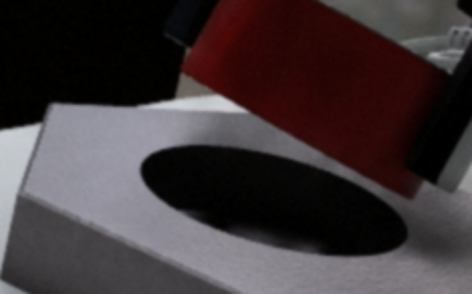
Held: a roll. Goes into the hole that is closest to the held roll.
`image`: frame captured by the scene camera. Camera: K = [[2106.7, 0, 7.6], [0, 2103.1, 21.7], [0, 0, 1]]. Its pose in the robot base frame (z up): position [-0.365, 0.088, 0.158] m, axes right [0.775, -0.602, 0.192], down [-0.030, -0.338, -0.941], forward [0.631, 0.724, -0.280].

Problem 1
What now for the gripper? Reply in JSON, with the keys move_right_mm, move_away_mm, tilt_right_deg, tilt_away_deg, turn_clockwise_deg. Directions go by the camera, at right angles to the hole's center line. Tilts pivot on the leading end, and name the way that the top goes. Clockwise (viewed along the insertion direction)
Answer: {"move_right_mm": -1.0, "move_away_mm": -0.4, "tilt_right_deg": -15, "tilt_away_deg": -17, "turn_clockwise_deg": 0}
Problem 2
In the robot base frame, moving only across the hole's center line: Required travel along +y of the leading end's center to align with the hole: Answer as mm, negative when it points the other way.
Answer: +0.5
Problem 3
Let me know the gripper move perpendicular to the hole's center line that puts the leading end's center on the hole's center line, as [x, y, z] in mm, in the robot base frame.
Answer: [-0.9, 0.5, 0.0]
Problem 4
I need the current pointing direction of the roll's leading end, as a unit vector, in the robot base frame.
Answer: [-0.38, 0.02, -0.92]
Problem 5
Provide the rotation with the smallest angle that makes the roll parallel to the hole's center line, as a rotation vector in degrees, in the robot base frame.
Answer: [-1, -22, 0]
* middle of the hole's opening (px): [273, 197]
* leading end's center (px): [294, 136]
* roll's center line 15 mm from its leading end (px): [332, 69]
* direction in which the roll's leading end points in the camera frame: [-0.49, 0.87, 0.03]
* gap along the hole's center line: 13.4 mm
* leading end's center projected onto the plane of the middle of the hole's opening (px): [279, 198]
